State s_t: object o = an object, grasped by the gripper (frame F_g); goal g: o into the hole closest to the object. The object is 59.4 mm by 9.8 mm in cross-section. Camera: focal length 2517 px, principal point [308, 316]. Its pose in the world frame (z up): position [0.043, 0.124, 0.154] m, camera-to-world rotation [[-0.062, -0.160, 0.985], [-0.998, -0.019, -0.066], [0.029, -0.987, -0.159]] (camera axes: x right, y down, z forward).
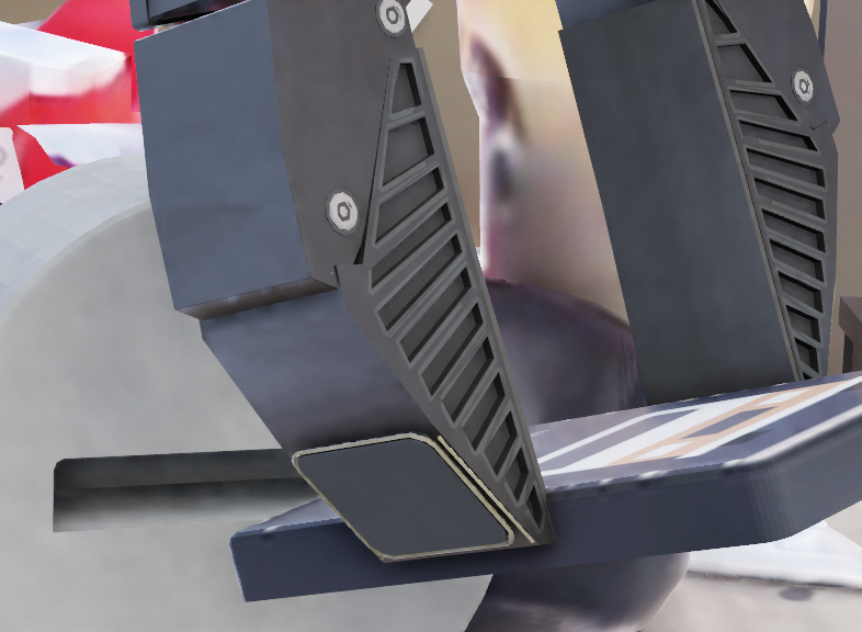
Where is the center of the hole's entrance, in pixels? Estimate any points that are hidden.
[240, 486]
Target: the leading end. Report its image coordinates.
[363, 513]
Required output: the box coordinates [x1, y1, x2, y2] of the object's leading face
[219, 433, 493, 602]
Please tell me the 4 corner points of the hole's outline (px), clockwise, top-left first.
[53, 459], [419, 441], [416, 511], [52, 532]
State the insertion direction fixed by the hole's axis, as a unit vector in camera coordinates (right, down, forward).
[-0.35, -0.16, 0.92]
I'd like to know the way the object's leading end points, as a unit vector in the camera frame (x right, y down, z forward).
[-0.69, 0.16, 0.71]
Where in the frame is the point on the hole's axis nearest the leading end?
[295, 524]
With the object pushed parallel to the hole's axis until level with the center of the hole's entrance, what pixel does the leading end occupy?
[304, 476]
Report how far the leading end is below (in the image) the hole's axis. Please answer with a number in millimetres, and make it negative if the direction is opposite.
-1
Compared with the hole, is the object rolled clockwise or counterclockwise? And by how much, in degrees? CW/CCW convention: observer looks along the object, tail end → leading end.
Counterclockwise, 11 degrees
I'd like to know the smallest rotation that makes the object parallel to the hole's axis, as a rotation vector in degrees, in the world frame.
[5, -16, -24]
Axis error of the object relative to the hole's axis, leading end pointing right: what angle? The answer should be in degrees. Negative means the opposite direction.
-25
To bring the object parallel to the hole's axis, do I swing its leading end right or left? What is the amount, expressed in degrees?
Right, 25 degrees
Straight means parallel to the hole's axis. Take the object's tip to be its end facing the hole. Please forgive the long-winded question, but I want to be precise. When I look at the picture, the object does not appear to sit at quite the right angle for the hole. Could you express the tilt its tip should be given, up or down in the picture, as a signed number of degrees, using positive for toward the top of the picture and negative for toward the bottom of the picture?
+16°
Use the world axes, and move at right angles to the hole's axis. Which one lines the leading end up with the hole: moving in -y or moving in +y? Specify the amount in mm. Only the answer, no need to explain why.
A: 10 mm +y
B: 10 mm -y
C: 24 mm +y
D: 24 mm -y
A
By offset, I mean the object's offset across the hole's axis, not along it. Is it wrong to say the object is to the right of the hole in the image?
No
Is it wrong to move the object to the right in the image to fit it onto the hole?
Yes
